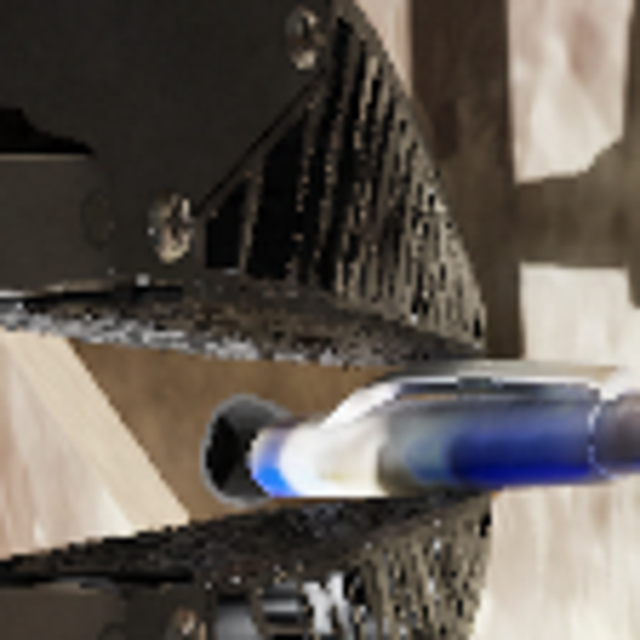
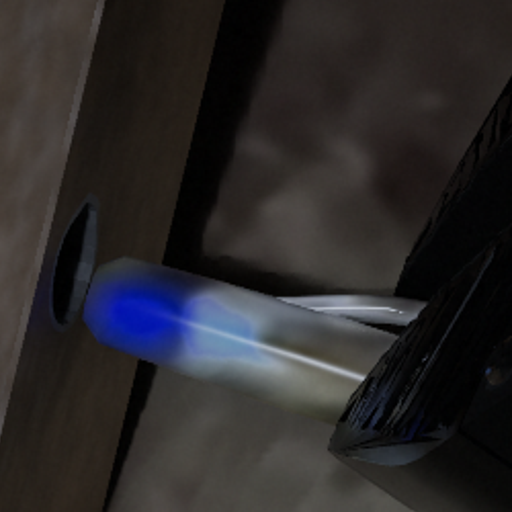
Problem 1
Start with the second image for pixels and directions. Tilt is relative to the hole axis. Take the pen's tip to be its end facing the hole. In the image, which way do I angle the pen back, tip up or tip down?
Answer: Tip down

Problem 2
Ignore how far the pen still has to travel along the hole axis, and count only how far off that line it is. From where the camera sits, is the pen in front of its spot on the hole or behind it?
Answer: behind

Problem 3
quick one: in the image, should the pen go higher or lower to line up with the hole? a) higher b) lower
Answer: a

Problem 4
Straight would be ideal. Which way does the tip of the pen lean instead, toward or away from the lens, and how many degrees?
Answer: Toward the lens, 7.6°
